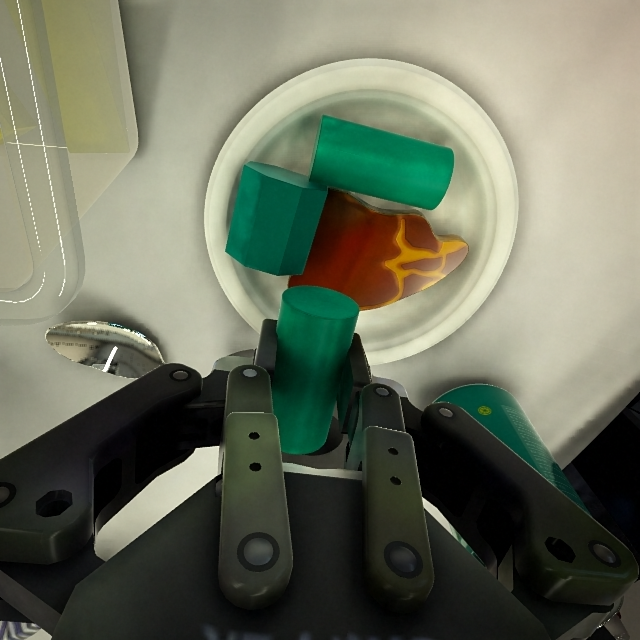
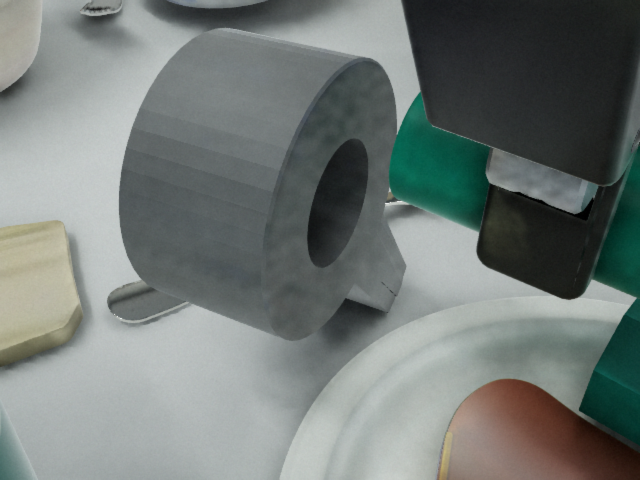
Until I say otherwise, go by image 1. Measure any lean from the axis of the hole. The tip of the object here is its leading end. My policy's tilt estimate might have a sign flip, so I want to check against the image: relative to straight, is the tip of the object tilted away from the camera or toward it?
The tip is tilted toward the camera.

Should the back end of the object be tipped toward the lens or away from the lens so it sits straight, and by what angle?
Toward the lens, 3°

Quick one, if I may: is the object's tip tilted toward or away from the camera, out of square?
Toward

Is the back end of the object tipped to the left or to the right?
right

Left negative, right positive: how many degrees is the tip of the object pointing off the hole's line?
-6°

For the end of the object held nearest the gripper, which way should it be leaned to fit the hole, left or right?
left

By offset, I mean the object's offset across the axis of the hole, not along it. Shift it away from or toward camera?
Away

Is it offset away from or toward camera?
Toward

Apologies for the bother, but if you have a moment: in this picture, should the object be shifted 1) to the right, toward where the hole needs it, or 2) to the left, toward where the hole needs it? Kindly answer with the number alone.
1
